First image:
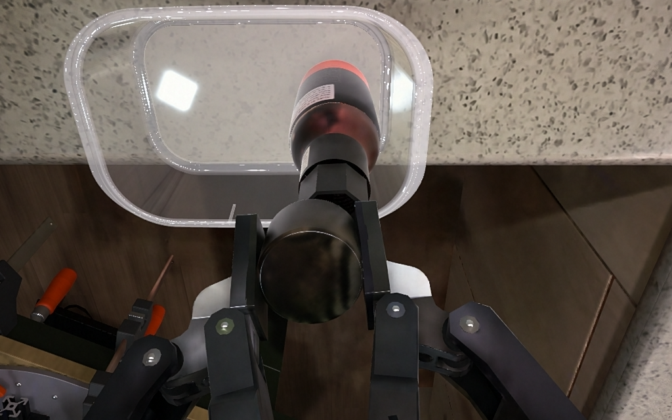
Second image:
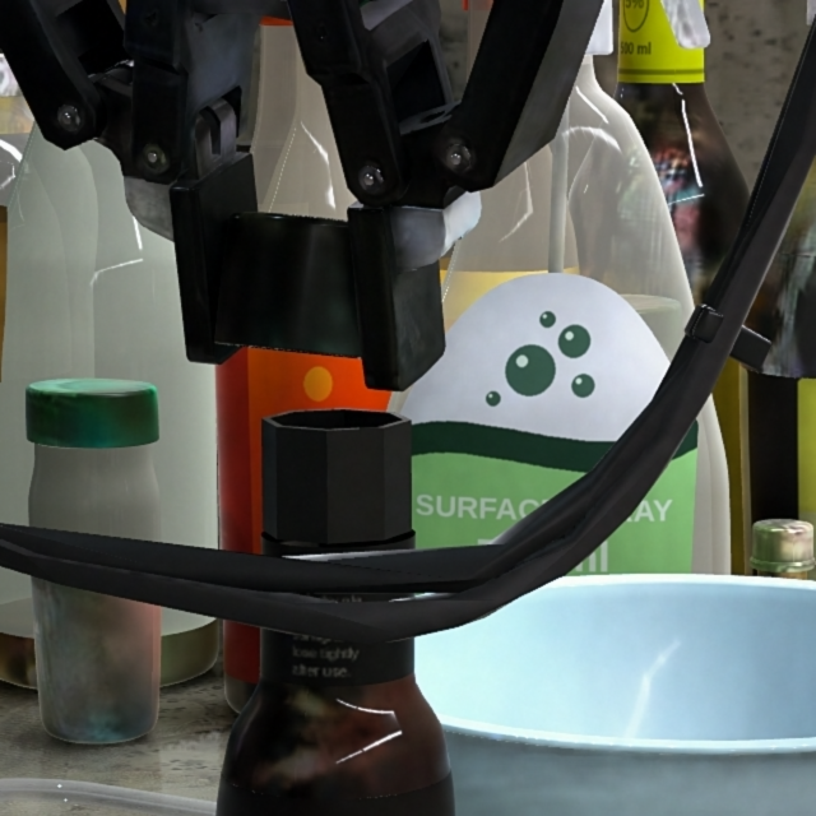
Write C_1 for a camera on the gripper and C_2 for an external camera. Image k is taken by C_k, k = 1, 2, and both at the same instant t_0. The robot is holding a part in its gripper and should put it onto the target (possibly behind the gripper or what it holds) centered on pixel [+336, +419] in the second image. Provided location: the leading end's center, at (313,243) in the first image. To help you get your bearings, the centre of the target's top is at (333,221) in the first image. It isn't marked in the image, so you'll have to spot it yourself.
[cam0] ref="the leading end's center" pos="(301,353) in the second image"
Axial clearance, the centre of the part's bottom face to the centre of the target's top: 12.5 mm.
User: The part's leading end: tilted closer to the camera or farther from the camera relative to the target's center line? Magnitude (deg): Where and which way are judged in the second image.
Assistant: Closer, 7°

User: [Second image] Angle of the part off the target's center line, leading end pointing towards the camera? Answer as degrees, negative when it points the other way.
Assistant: 7

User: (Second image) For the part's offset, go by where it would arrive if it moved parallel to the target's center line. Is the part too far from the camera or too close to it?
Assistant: Too far from the camera, by 3 mm.

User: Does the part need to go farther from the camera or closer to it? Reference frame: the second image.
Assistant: Closer to the camera, by 3 mm.

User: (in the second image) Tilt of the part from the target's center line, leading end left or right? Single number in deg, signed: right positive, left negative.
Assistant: -7

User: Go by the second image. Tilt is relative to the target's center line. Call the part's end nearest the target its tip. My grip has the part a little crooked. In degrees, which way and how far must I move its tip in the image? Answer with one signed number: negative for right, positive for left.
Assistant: -7°

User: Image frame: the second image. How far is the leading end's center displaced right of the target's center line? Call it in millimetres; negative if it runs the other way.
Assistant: -7

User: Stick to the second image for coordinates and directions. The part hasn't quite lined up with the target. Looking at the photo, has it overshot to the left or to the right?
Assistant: It has overshot to the left.
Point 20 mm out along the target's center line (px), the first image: (332,253)
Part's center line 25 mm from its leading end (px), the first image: (311,279)
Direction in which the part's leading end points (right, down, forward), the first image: [-0.02, -0.37, 0.93]
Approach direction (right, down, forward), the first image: [0.01, -0.52, 0.85]
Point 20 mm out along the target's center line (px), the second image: (335,315)
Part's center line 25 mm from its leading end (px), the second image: (316,224)
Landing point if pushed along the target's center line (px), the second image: (302,417)
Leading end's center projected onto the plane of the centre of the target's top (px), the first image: (314,224)

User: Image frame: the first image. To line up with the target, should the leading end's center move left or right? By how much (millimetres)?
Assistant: Right, 7 mm
